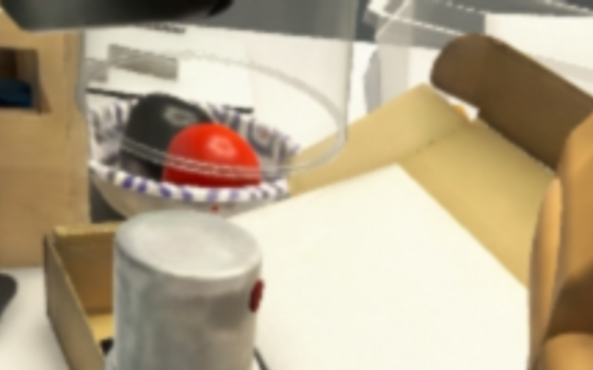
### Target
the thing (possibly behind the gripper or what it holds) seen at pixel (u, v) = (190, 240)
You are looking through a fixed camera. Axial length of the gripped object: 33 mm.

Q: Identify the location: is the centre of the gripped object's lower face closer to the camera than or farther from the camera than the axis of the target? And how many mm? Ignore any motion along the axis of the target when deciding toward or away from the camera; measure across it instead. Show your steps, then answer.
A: Leading end at (215, 113), target at (190, 240)
Gap along the axis ≈ 17.1 mm
Pushed straight on, it lands at (206, 261)
Its miss has a component of 19.6 px closer to the camera
Scale that way ≈ 3.94 px/mm
Offset = 19.6 / 3.94 = 5.0 mm
=> Closer, 5.0 mm
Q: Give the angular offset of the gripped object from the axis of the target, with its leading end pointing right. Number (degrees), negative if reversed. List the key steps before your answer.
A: Leading end at (215, 113)
10 mm back along its center line: (224, 11)
If it were straight, that would be at (222, 8)
The difference has a component of 1.3 px right
At about 10.71 px/mm, that's 1.3 / 10.71 = 0.1 mm
Its top leans asin(0.1 / 10) = 1° that way, so its leading end points left
=> -1
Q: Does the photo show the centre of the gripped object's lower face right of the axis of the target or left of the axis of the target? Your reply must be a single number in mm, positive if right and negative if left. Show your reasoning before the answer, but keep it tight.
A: Leading end at (215, 113), target at (190, 240)
Gap along the axis ≈ 17.1 mm
Pushed straight on, it lands at (206, 261)
Its miss has a component of 17.4 px right
Scale that way ≈ 8.71 px/mm
Offset = 17.4 / 8.71 = 2.0 mm
=> 2.0
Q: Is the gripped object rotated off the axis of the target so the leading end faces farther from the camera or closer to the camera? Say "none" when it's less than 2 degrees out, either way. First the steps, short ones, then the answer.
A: Leading end at (215, 113)
10 mm back along its center line: (224, 11)
If it were straight, that would be at (222, 8)
The difference has a component of 2.3 px closer to the camera
At about 2.58 px/mm, that's 2.3 / 2.58 = 0.9 mm
Its top leans asin(0.9 / 10) = 5° that way, so its leading end points farther from the camera
=> Farther
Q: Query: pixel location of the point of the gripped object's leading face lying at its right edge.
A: (346, 133)
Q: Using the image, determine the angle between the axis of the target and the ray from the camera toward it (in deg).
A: 64 degrees
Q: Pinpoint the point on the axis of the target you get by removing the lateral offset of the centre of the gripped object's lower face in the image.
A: (197, 94)
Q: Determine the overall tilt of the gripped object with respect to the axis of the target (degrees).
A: 5 degrees
